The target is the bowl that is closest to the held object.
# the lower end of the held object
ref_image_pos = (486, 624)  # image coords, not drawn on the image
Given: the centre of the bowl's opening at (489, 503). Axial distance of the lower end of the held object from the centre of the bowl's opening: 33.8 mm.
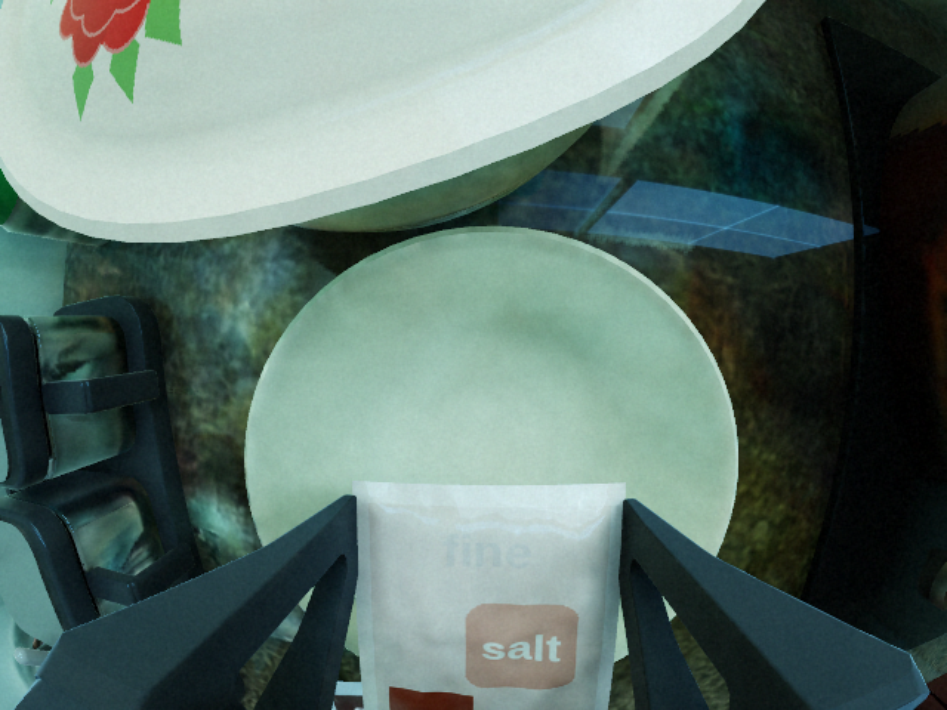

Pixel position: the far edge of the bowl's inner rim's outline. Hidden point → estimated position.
(480, 690)
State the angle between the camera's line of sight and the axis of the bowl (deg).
21.8°
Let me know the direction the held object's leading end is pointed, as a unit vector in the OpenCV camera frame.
[0.05, 0.13, 0.99]
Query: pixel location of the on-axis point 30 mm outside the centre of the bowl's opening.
(486, 549)
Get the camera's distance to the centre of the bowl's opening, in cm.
14.0 cm
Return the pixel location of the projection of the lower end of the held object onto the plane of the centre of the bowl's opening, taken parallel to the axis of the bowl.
(489, 560)
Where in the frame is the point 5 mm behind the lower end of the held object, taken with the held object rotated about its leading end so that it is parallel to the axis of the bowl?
(486, 636)
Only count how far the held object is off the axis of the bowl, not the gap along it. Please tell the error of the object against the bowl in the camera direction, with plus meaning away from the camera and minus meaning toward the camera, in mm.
+19.6 mm
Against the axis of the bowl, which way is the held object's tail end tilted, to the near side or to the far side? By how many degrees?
near side, 11.3°
